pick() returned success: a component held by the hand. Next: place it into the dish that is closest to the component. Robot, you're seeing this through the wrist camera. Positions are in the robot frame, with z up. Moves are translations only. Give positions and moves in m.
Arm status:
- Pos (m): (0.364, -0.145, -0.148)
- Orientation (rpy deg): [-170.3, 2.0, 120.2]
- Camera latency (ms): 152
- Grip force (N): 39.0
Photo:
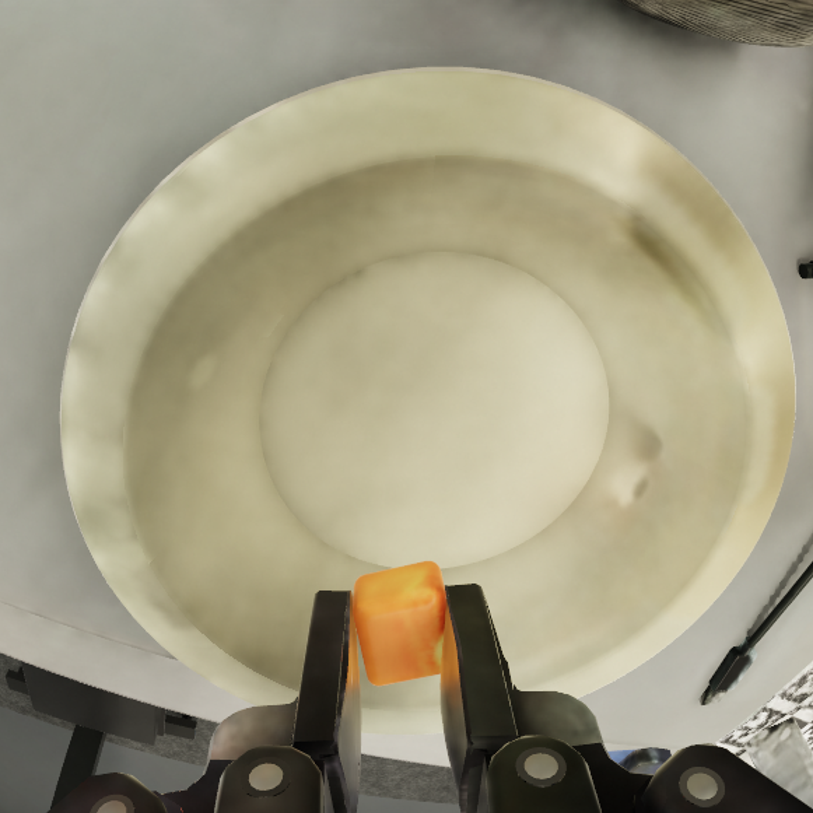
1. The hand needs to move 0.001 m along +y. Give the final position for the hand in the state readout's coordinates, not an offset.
(0.364, -0.144, -0.148)
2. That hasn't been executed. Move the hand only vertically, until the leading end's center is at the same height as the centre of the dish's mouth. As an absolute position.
(0.364, -0.145, -0.157)
